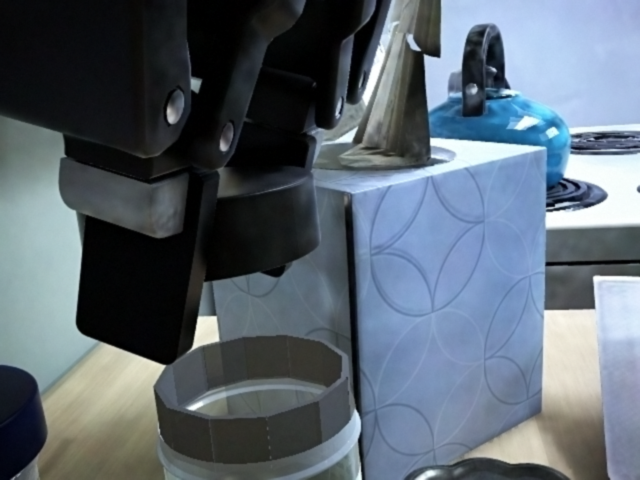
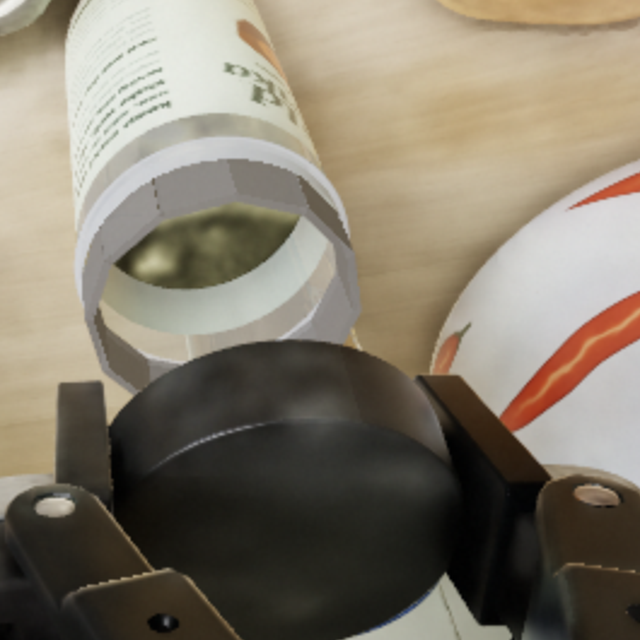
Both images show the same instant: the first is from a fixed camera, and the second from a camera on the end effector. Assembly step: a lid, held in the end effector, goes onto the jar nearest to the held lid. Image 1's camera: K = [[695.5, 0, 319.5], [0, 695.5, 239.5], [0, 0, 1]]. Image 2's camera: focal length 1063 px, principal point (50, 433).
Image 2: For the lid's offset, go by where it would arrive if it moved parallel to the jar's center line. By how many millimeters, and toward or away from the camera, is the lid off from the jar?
7.6 mm away from the camera.
